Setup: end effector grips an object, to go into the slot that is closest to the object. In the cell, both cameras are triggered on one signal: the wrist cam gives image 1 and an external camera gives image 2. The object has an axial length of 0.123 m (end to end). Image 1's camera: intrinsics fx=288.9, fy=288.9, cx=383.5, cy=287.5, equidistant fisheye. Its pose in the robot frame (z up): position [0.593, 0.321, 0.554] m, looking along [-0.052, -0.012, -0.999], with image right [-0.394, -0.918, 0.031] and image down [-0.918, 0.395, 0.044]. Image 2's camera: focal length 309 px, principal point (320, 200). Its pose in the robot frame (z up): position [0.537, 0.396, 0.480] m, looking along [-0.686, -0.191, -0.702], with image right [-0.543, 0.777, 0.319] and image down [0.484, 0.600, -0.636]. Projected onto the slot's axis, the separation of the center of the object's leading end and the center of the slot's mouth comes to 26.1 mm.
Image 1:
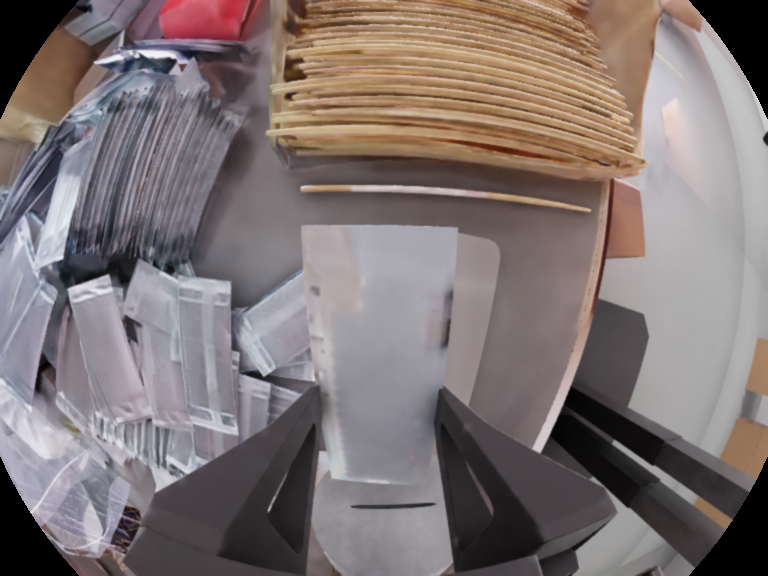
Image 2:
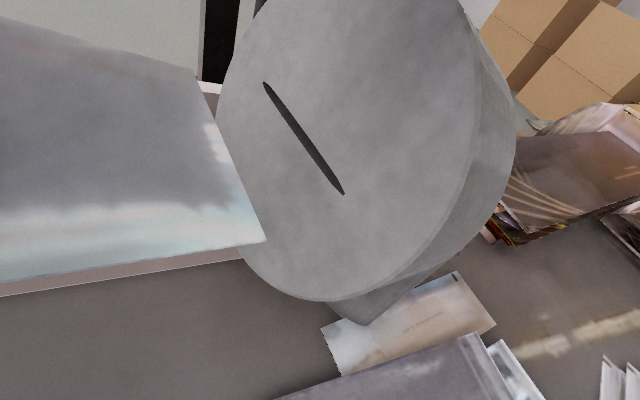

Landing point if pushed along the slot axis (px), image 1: (378, 503)
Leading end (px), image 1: (378, 482)
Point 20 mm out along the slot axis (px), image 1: (395, 491)
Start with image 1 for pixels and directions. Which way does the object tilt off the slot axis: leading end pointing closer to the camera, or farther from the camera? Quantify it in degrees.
Closer, 4°
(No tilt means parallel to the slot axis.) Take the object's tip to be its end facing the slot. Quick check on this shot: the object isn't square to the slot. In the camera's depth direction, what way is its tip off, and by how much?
Toward the camera, 4°
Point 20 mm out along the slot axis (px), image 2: (238, 115)
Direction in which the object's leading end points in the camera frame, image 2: [0.69, -0.03, 0.72]
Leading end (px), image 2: (223, 143)
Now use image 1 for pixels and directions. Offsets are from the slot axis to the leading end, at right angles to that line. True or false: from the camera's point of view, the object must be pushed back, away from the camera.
False
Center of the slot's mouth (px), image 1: (393, 506)
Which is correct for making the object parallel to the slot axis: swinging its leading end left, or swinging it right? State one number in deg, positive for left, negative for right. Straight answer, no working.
1
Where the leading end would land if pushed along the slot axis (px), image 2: (308, 158)
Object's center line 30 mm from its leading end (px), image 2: (30, 122)
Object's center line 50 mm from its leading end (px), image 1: (377, 415)
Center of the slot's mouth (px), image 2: (298, 131)
